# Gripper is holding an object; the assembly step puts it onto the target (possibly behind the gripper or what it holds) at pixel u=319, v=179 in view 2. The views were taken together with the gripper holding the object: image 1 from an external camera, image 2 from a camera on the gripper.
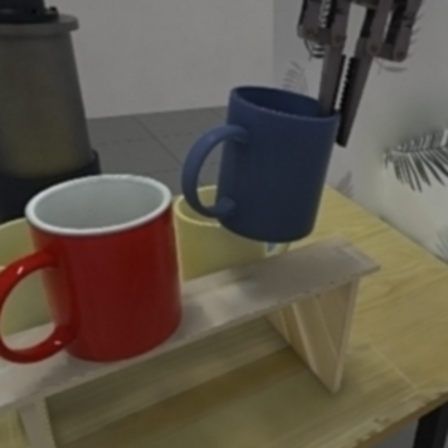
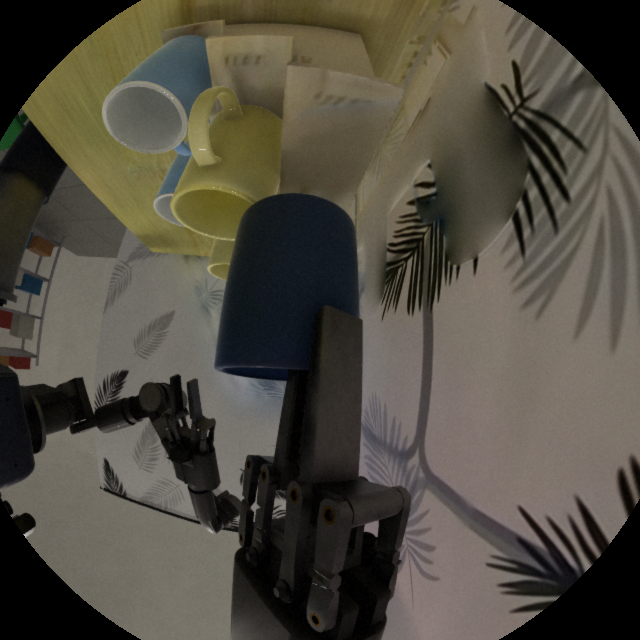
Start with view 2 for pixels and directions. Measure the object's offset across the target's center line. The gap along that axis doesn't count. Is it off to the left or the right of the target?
left

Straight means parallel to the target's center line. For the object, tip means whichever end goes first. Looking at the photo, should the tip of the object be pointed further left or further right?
It should be pointed further right.

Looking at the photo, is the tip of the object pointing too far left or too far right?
It's pointing too far left.

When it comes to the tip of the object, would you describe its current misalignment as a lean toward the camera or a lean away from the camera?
Away

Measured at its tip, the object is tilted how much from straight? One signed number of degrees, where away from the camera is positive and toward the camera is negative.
+9°
